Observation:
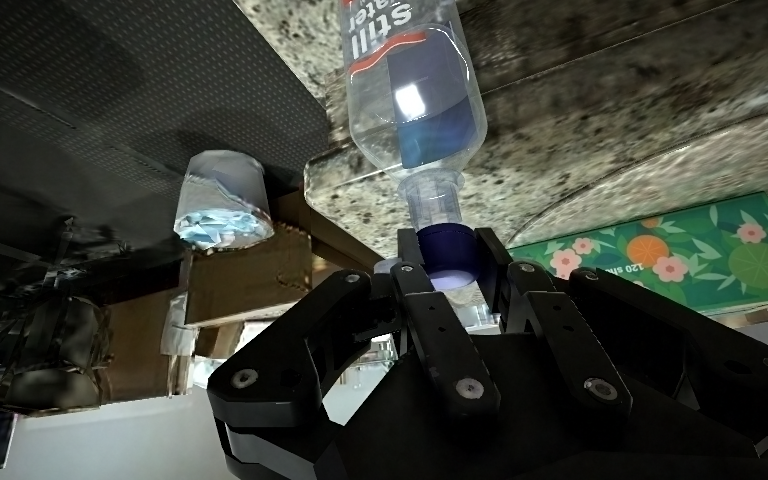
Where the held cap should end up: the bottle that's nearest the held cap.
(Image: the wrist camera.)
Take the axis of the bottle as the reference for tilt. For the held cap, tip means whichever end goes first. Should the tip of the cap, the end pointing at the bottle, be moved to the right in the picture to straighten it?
No

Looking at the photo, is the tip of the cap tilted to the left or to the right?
To the right.

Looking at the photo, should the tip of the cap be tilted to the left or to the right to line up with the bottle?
To the left.

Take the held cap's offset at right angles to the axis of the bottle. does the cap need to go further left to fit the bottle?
yes

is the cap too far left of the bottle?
no

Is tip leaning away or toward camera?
away

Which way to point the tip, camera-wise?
Toward the camera.

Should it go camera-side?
Yes.

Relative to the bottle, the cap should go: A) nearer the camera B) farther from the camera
A
